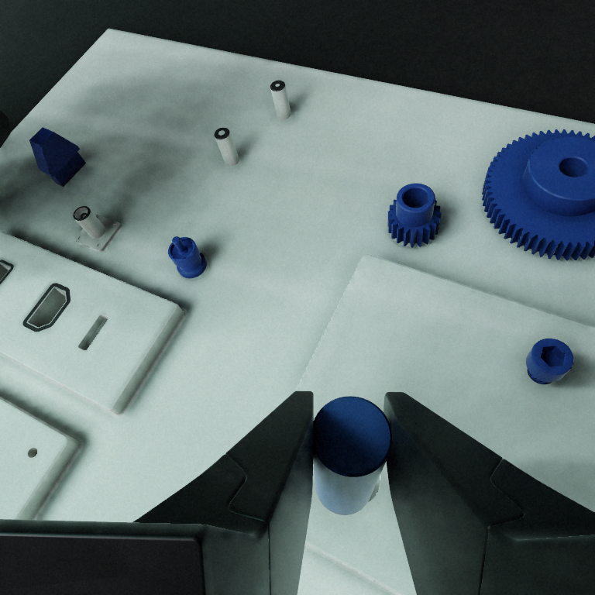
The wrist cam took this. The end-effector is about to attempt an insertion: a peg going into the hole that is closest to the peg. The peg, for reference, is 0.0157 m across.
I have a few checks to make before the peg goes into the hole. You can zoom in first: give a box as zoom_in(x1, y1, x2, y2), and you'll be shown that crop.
zoom_in(230, 400, 420, 590)
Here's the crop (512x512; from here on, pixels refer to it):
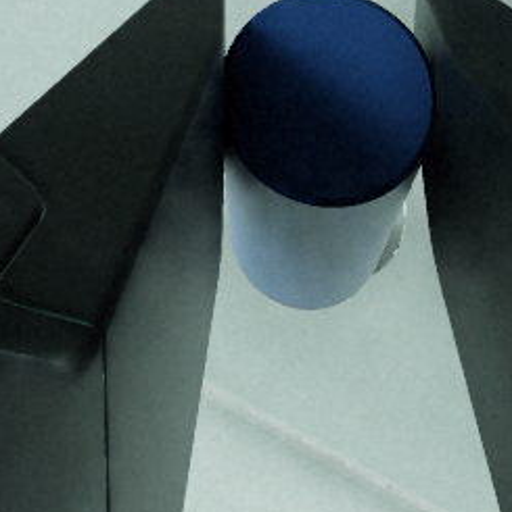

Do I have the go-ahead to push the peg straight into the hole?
Not yet. Swing the peg's upper end 6 degrees left and 3 degrees down in the image, pivoting on its lower end. Move the peg 1.9 mm right and 5.5 mm up in the image. Then guide it straight in.
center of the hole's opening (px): [334, 209]
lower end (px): [305, 228]
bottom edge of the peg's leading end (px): [309, 310]
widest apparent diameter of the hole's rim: 147 px
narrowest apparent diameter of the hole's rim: 138 px
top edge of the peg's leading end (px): [302, 150]
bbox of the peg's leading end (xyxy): [230, 151, 382, 310]
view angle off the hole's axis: 9 degrees
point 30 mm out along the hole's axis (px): [319, 163]
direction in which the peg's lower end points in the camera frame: [0.05, 0.52, 0.85]

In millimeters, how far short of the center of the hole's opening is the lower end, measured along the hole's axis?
Unclear from nearly end-on: probably 18 to 37 mm. A look from the side would settle it.
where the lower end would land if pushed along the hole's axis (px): [320, 257]
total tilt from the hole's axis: 7 degrees
